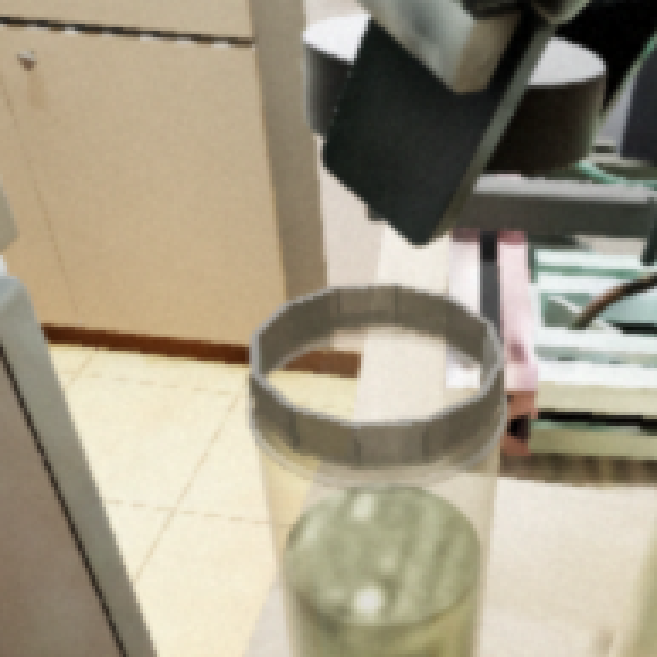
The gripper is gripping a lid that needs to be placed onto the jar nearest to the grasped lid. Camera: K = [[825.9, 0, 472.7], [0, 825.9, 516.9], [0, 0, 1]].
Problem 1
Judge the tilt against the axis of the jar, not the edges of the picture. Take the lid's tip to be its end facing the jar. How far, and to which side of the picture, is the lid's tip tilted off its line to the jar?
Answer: 2° to the left
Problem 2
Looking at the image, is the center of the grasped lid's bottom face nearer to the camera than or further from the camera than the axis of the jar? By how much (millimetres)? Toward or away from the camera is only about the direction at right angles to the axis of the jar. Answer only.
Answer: Further, 28.1 mm
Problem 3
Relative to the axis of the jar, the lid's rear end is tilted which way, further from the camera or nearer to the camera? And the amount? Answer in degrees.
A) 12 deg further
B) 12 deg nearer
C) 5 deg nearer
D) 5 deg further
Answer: D
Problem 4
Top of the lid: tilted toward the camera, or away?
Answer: Away
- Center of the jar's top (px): (378, 347)
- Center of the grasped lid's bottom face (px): (450, 126)
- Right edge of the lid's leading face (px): (592, 139)
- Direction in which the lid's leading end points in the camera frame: [-0.10, 0.76, 0.64]
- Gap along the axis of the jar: 27.0 mm
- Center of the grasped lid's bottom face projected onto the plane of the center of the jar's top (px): (445, 268)
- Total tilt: 5 deg
